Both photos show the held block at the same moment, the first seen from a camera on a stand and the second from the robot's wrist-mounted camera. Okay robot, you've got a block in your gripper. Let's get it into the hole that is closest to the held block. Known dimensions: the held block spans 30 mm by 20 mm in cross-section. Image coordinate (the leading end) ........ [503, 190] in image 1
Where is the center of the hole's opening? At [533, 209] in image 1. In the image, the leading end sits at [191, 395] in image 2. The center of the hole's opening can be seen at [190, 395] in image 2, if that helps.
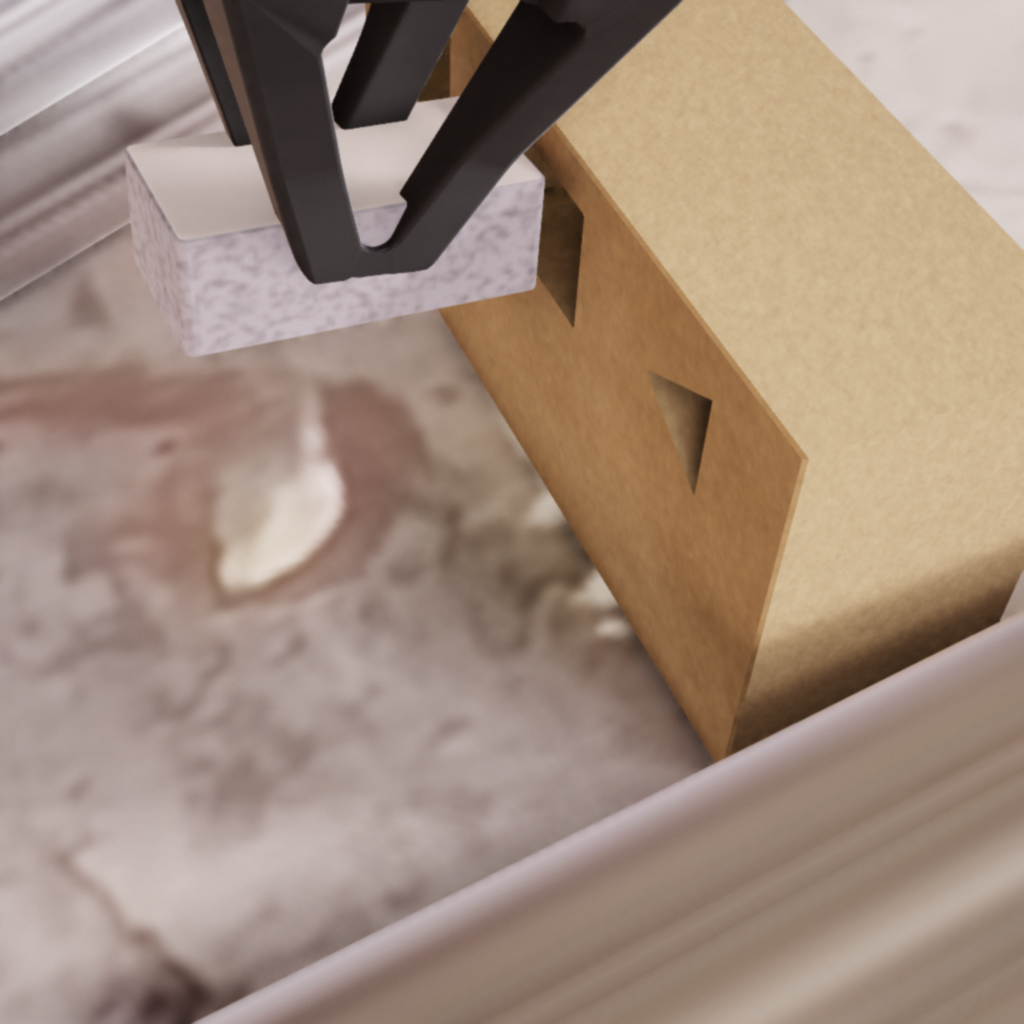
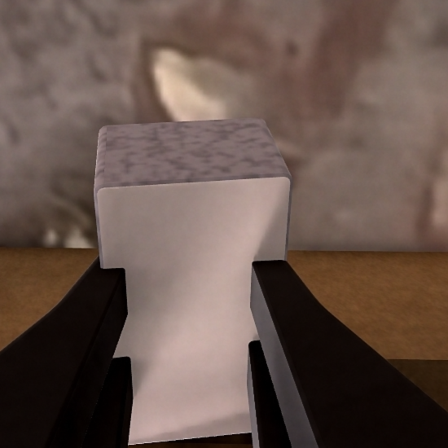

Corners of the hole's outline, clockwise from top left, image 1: [493, 90], [584, 215], [573, 328], [489, 204]
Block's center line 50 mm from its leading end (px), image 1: [204, 242]
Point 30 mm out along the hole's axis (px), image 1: [364, 255]
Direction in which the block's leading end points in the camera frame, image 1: [0.90, -0.23, 0.36]
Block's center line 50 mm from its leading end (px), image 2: [188, 188]
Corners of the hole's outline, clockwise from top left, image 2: [120, 354], [265, 356], [274, 444], [102, 440]
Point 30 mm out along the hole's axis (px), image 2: [188, 278]
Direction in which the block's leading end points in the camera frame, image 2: [0.00, 0.90, 0.44]
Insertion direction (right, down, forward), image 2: [0.01, 0.94, 0.35]
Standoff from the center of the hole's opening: 5.5 mm
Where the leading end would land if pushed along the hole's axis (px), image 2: [191, 415]
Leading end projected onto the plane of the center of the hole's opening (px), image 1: [533, 182]
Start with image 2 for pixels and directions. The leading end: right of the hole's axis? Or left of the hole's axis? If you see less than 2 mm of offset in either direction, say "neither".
neither
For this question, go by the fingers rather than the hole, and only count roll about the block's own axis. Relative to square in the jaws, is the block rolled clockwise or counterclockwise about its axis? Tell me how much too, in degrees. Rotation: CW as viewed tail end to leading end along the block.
Counterclockwise, 6°
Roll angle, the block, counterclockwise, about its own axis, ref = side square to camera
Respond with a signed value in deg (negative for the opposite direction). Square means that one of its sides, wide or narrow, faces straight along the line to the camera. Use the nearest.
5
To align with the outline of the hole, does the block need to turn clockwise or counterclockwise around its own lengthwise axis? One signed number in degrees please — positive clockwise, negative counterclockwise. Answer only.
8
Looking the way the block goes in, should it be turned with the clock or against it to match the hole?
With it
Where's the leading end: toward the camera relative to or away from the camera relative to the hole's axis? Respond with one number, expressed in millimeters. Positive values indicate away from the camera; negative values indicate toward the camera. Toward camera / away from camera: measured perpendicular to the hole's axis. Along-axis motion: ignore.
-5.4
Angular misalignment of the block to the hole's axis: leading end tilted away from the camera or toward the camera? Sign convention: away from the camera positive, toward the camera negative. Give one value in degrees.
6
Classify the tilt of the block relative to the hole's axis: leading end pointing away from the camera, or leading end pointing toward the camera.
Away
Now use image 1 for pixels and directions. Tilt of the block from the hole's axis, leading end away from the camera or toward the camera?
Away
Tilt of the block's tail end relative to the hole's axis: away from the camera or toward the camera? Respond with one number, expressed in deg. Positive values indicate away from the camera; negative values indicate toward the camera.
-3
